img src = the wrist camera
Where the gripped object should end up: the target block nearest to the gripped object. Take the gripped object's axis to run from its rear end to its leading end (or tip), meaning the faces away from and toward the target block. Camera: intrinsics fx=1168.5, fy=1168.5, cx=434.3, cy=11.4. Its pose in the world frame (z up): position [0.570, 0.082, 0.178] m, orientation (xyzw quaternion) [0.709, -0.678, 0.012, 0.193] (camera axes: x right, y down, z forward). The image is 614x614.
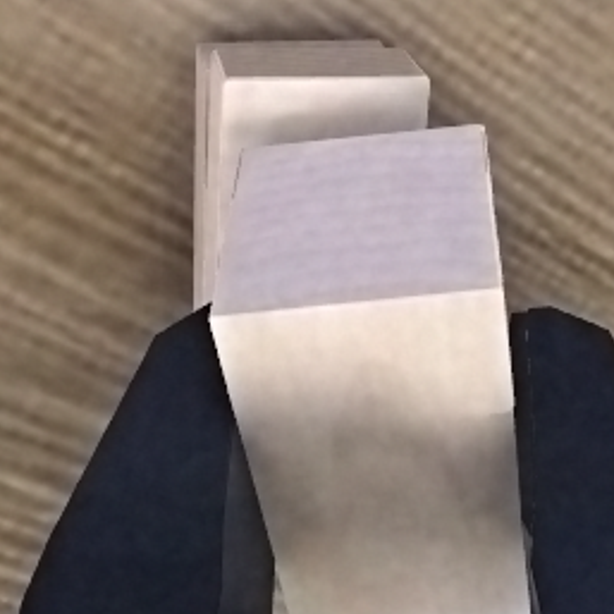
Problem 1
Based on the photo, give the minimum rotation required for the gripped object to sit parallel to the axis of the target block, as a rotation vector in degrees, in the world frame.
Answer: [13, 16, 0]
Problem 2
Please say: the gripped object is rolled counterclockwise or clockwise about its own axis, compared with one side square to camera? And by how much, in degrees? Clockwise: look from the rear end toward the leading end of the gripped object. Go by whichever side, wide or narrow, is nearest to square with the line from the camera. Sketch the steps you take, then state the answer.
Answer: Across its leading end, its midline runs from (282, 332) to (502, 310)
Square to the camera, that would run from (281, 323) to (502, 320)
So it's rolled about 7° counterclockwise
So: Counterclockwise, 7 deg
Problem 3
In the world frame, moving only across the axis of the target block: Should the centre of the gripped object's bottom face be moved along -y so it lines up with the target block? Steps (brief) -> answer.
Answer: Move right ≈ -7.2 mm, along [0.42, -0.91, 0.00]
Move farther from the camera ≈ -3.1 mm, along [-0.91, -0.42, 0.00]
y: -7.2 × -0.91 + -3.1 × -0.42 = 7.9 mm
So: No
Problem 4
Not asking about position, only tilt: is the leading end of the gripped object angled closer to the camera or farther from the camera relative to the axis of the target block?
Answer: Closer
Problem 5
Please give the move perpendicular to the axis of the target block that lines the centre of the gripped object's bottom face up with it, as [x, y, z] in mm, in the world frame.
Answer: [-0.1, 7.8, 0.0]
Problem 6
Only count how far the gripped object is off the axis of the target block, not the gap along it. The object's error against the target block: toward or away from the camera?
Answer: Away
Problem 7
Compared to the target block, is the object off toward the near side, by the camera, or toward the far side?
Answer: Toward the far side, 3.1 mm.
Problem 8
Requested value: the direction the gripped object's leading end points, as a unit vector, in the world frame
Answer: [0.27, -0.22, -0.94]
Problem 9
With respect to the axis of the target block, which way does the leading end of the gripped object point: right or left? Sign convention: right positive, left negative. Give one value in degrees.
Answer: 18
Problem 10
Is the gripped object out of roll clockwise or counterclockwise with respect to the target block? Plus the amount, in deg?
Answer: Counterclockwise, 13 deg
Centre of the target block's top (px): (317, 283)
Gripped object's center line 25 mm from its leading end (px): (392, 479)
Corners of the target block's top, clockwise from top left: (220, 78), (434, 75), (402, 462), (205, 483)
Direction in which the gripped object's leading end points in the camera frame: [-0.03, -0.50, 0.87]
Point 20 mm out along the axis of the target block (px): (347, 359)
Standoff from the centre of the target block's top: 12.0 mm
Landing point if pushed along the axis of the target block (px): (371, 279)
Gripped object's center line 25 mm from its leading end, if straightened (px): (446, 432)
